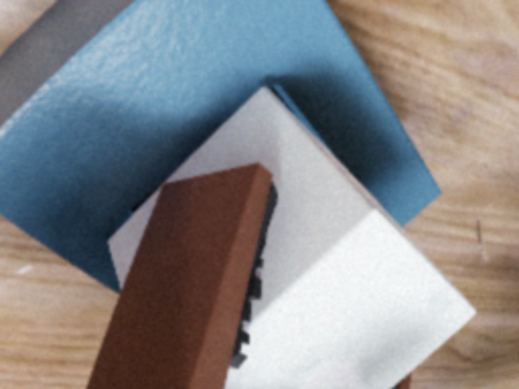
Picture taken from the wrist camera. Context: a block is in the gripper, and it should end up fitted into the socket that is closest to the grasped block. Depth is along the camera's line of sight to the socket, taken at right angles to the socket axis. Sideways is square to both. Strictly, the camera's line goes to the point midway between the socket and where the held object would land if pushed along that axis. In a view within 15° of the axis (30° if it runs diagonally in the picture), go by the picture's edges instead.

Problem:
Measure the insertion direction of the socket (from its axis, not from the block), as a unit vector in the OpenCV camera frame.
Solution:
[-0.44, -0.53, 0.73]
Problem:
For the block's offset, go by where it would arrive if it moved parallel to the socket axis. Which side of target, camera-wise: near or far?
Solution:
Near.
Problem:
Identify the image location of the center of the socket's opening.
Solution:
(249, 219)
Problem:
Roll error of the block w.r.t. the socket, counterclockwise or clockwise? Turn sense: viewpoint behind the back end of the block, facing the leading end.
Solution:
Counterclockwise
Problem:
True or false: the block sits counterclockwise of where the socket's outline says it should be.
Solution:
True.
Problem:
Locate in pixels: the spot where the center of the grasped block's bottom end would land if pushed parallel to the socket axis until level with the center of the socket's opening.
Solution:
(243, 208)
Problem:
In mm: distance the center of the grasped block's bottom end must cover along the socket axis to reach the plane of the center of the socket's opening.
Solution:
3.3 mm
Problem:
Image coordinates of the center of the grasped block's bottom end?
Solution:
(248, 215)
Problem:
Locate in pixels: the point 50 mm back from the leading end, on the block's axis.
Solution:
(335, 355)
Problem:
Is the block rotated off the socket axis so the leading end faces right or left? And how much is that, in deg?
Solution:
0°
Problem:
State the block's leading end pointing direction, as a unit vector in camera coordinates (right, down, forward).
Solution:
[-0.43, -0.52, 0.74]
